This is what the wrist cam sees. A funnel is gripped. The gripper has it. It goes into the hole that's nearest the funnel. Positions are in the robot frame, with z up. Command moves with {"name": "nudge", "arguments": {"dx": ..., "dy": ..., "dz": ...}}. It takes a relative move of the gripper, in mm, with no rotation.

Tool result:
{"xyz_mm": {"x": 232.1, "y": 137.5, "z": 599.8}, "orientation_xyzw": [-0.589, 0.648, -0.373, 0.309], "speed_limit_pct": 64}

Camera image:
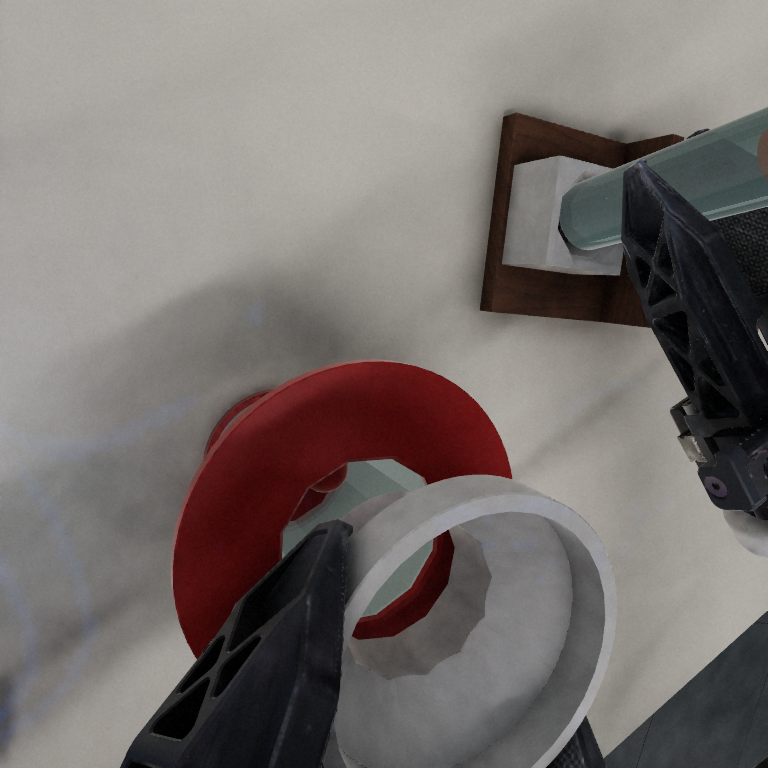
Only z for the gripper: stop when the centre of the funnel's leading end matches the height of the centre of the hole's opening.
{"name": "nudge", "arguments": {"dx": 0.0, "dy": 0.0, "dz": -7.5}}
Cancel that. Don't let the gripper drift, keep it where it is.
{"name": "nudge", "arguments": {"dx": 0.0, "dy": 0.0, "dz": 0.0}}
